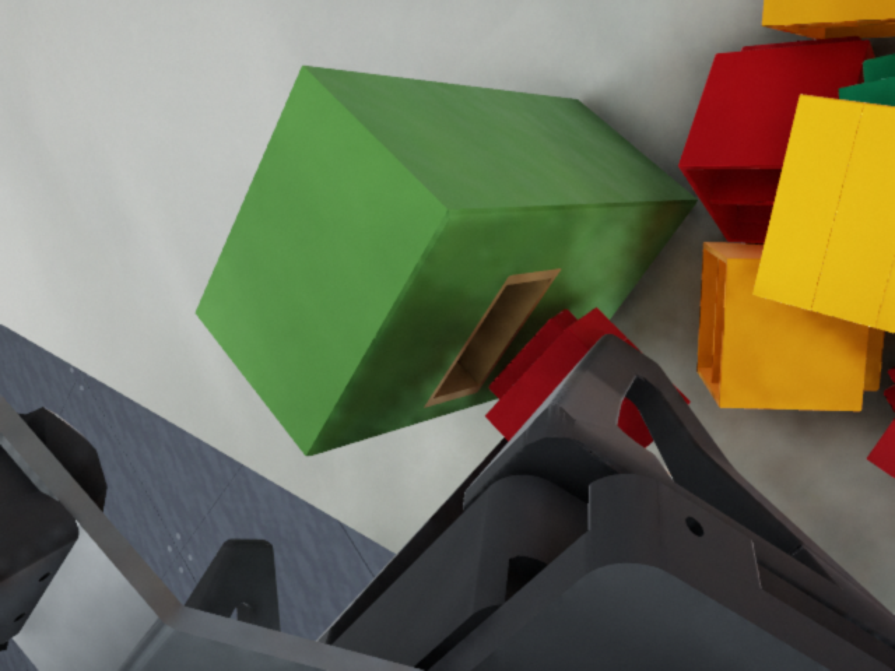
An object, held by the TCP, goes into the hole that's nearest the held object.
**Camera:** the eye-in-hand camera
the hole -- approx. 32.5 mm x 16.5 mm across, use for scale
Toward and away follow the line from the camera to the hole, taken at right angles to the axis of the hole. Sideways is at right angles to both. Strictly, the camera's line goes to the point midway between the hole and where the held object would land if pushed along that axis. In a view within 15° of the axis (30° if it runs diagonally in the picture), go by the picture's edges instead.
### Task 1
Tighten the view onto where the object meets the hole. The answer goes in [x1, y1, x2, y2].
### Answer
[370, 180, 650, 460]
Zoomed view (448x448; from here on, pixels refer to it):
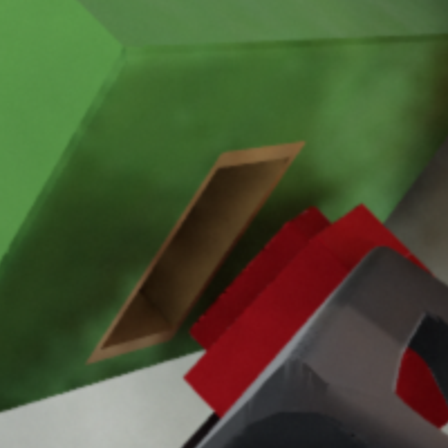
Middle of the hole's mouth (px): (194, 254)
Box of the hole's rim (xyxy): [99, 157, 290, 349]
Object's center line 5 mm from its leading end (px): (273, 294)
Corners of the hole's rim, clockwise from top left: (217, 167), (290, 157), (173, 328), (99, 349)
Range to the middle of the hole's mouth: 19.9 cm
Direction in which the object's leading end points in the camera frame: [-0.68, -0.71, 0.17]
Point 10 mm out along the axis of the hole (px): (243, 305)
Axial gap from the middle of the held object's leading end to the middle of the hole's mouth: 2.9 mm
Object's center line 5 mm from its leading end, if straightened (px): (272, 293)
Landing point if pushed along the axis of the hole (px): (235, 254)
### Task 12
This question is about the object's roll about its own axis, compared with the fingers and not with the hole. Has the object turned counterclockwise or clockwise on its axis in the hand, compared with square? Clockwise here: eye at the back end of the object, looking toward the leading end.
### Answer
Counterclockwise
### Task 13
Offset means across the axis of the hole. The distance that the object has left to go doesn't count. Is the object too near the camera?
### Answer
No
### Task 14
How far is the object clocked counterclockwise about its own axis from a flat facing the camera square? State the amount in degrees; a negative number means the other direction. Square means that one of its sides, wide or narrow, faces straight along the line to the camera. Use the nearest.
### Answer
33
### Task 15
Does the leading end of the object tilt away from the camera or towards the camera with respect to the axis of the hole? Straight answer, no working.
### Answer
Towards
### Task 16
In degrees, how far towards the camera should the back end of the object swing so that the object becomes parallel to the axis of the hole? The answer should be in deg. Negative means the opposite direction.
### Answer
14
